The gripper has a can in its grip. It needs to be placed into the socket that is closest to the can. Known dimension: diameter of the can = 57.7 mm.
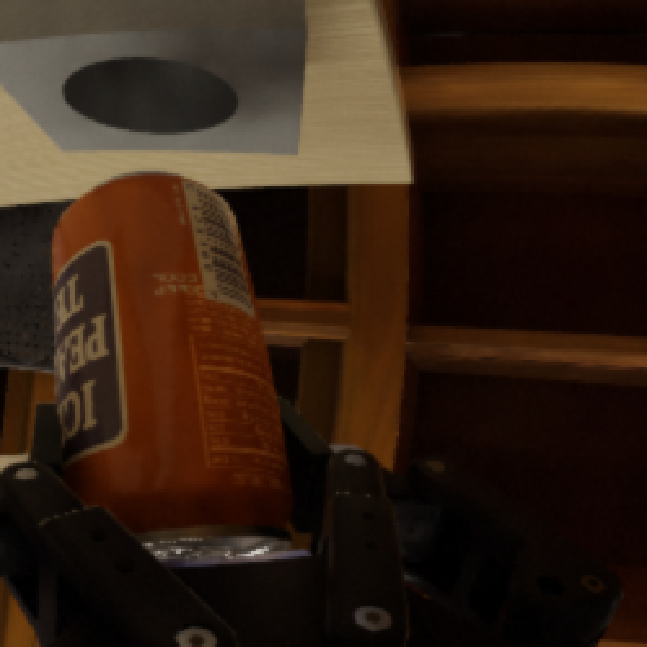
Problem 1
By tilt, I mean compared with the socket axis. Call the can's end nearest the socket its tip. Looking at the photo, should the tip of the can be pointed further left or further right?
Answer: It should be pointed further right.
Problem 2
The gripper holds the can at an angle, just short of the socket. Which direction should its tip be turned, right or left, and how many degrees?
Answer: Right, 10 degrees
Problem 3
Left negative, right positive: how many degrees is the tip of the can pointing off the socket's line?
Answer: -10°
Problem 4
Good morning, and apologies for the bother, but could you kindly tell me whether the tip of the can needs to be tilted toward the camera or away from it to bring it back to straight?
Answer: Toward
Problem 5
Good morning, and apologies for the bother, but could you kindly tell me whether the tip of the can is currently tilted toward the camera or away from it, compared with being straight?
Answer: Away
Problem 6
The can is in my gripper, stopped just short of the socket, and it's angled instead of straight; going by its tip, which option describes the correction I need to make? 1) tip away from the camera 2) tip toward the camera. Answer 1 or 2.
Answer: 2
